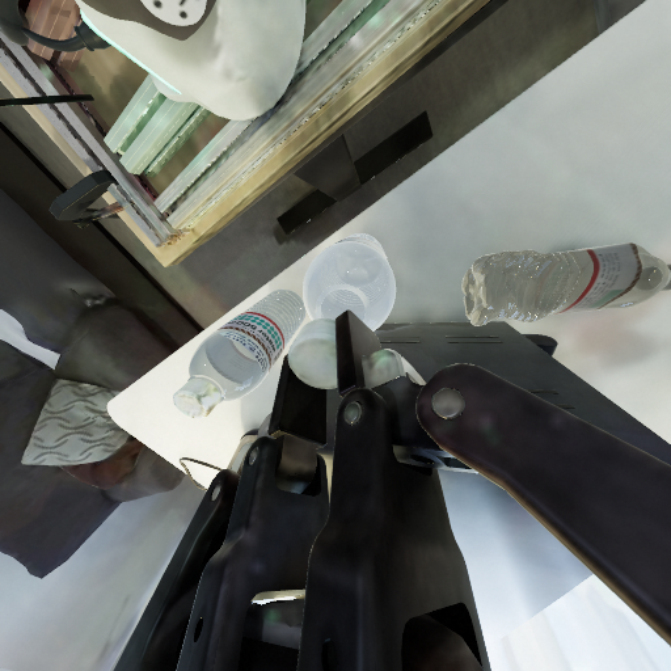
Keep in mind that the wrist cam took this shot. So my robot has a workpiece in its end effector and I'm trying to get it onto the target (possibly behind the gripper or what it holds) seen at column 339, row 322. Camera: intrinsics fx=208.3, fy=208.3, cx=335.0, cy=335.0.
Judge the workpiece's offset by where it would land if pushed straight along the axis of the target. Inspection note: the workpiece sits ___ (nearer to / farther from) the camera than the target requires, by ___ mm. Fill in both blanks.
Farther from, 6.7 mm
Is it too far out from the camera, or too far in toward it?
Too far out from the camera, 6.7 mm.
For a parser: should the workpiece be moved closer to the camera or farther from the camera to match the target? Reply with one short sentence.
It should be moved closer to the camera.
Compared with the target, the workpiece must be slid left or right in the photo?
Right
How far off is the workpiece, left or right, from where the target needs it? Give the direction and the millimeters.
1.9 mm left
